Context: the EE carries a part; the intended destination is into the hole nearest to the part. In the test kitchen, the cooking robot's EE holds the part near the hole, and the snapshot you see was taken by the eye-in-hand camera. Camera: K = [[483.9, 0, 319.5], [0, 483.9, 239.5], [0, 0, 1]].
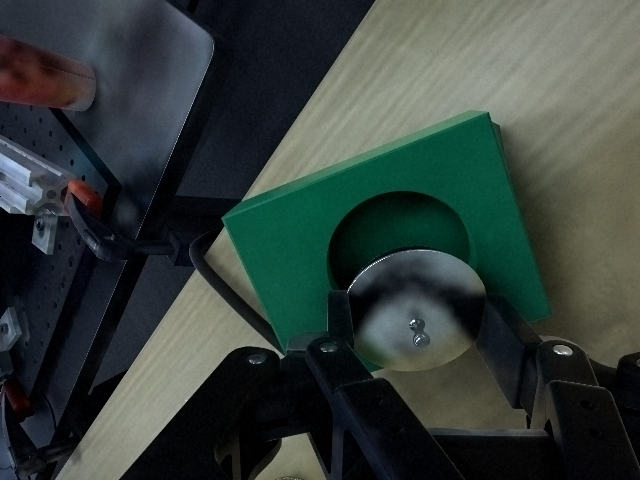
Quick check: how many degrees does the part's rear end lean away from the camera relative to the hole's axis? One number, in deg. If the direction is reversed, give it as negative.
11
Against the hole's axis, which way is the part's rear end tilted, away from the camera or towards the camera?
away
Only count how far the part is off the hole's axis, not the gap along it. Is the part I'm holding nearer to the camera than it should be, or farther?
It's farther than it should be.
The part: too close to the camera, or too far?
Too far
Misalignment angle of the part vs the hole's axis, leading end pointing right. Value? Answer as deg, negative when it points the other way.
-1
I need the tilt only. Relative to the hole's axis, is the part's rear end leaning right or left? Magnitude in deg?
right, 1 degree
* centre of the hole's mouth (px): (400,264)
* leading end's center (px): (410,302)
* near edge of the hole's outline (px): (383,193)
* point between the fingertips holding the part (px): (410,312)
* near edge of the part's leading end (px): (398,247)
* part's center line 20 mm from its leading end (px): (420,336)
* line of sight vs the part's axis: 35 degrees
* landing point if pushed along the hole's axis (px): (409,297)
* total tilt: 11 degrees
